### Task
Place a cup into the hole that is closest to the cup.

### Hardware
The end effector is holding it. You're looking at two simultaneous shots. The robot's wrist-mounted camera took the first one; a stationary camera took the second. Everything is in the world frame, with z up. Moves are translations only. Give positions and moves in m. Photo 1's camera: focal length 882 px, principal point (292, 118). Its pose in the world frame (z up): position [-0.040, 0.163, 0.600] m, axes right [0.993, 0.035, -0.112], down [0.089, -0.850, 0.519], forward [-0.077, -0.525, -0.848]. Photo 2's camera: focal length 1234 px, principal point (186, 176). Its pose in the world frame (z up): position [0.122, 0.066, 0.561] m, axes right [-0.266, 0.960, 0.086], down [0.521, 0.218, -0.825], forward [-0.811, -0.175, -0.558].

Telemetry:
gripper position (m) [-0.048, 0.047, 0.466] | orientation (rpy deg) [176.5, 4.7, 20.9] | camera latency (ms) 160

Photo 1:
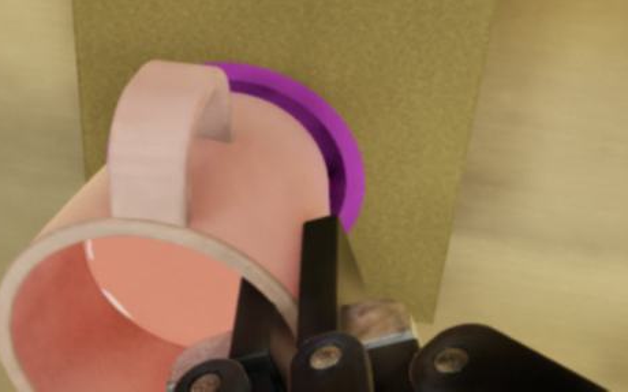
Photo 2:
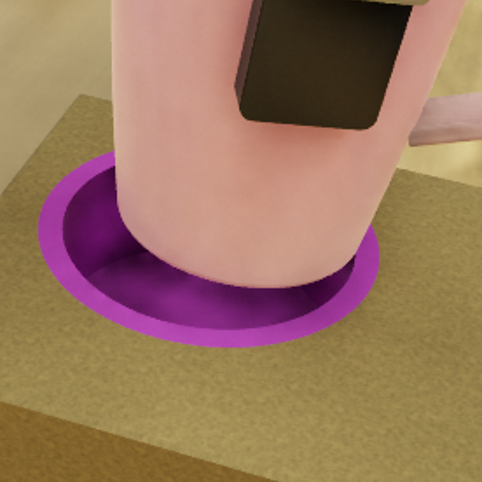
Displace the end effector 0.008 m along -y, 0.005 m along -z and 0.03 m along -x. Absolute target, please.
[-0.078, 0.039, 0.461]
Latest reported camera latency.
160 ms
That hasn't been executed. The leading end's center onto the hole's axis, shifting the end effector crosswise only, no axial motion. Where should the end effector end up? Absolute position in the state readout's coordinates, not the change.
[-0.049, 0.041, 0.466]
